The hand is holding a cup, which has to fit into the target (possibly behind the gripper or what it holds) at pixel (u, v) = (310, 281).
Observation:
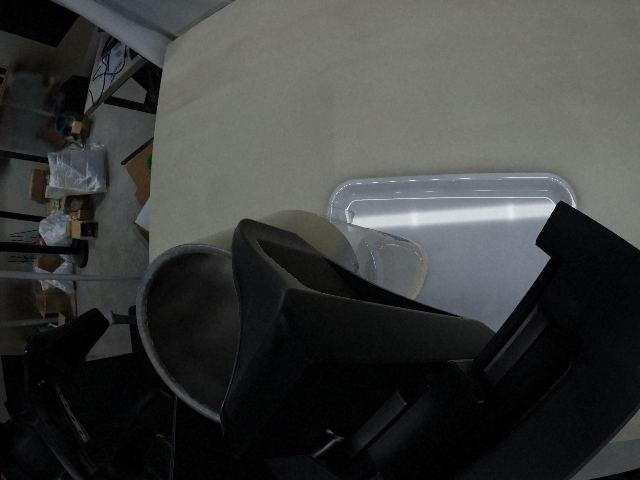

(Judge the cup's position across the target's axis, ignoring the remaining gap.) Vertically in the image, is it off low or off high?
High
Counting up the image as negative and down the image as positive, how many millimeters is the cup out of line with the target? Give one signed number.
-4.5 mm
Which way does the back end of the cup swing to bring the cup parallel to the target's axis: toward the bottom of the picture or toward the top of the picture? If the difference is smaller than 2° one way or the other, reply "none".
up
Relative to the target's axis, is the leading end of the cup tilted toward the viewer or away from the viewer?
away
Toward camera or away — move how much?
2.1 mm away from the camera.
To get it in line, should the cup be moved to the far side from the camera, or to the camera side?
To the far side from the camera, 2.1 mm.
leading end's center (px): (294, 275)
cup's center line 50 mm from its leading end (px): (252, 313)
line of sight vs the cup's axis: 27.0°
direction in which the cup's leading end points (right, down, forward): [0.27, -0.21, 0.94]
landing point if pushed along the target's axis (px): (313, 273)
